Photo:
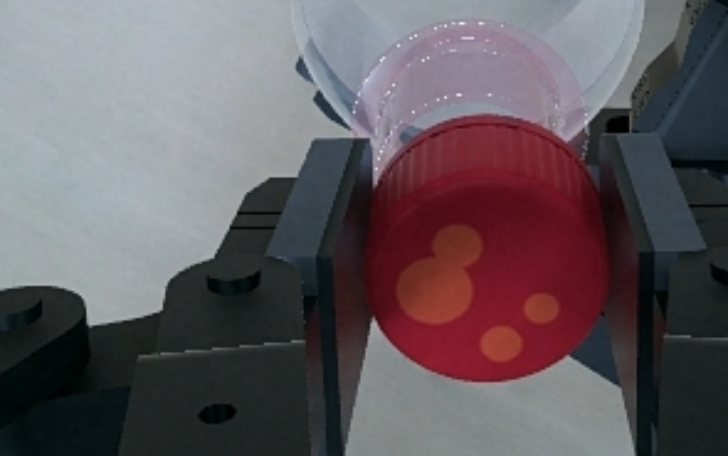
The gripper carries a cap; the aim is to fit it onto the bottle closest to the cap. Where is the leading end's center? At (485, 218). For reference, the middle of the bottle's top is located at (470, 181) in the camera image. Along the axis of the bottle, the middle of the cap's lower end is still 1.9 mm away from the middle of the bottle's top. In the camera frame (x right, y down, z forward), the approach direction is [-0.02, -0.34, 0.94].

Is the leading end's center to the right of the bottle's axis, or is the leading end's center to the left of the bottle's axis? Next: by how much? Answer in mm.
Right, 2 mm
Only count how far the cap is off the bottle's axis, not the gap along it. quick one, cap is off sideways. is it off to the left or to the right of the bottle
to the right
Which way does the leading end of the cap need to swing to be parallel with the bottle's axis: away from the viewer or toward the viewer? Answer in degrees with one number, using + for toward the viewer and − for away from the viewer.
0
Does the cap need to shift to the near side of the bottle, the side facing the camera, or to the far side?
near
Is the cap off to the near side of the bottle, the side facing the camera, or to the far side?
far
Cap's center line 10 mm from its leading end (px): (487, 259)
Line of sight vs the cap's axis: 29°
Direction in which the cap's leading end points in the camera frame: [0.00, -0.34, 0.94]
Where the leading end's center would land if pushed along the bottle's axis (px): (485, 211)
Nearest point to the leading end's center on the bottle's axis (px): (470, 188)
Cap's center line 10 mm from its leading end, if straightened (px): (488, 258)
